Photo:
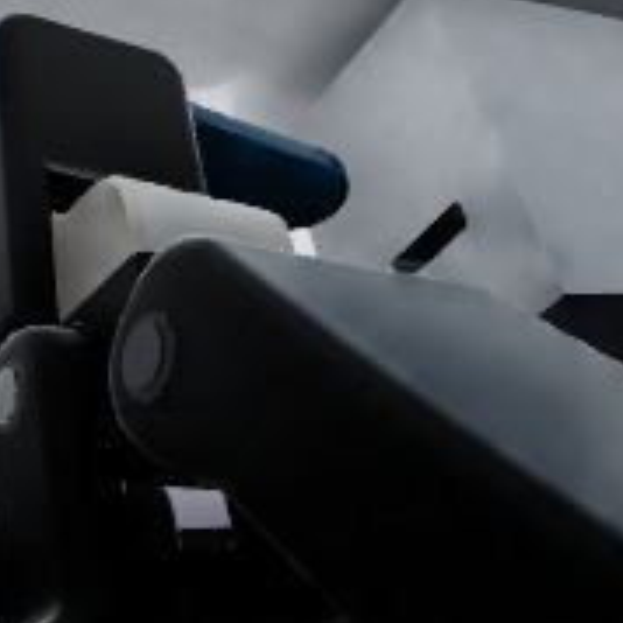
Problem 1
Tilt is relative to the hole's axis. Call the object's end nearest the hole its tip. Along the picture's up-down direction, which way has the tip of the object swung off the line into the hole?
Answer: Downward

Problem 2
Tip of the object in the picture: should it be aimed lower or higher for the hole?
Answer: higher

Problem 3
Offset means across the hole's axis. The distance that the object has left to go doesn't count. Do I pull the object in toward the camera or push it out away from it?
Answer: Pull it in toward the camera, 6.1 mm.

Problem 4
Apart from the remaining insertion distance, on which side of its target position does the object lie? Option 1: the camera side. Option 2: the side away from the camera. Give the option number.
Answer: 2

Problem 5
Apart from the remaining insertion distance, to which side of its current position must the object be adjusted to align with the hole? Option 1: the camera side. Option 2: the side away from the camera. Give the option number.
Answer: 1

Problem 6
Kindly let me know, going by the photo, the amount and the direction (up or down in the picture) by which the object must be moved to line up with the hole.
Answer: Down, 4.2 mm

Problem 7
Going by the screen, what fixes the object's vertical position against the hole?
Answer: Bring it lower
